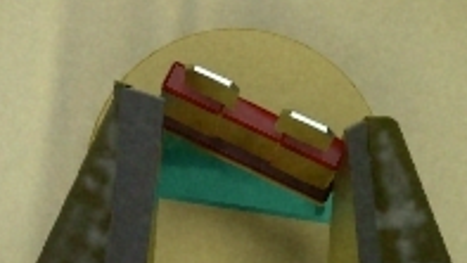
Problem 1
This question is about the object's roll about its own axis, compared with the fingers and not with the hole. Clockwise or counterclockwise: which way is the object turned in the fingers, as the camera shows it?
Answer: clockwise

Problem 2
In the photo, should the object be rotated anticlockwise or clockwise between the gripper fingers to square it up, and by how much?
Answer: It should be rotated 21° anticlockwise between the fingers.

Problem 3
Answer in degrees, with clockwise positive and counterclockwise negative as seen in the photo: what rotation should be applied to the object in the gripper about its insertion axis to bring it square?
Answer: -21°

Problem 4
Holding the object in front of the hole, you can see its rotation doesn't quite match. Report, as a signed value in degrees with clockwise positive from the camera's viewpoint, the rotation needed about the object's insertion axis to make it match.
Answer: -17 degrees

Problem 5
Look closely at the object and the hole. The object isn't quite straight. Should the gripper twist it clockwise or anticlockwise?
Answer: anticlockwise

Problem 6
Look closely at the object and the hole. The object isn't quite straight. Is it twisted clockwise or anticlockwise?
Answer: clockwise

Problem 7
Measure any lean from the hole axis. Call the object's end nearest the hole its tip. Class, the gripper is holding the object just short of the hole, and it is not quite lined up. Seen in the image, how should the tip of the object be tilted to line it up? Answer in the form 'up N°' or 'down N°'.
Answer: up 2°

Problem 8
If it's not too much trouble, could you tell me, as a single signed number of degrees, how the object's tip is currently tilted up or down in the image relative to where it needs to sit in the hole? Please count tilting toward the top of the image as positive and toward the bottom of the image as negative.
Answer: -2°
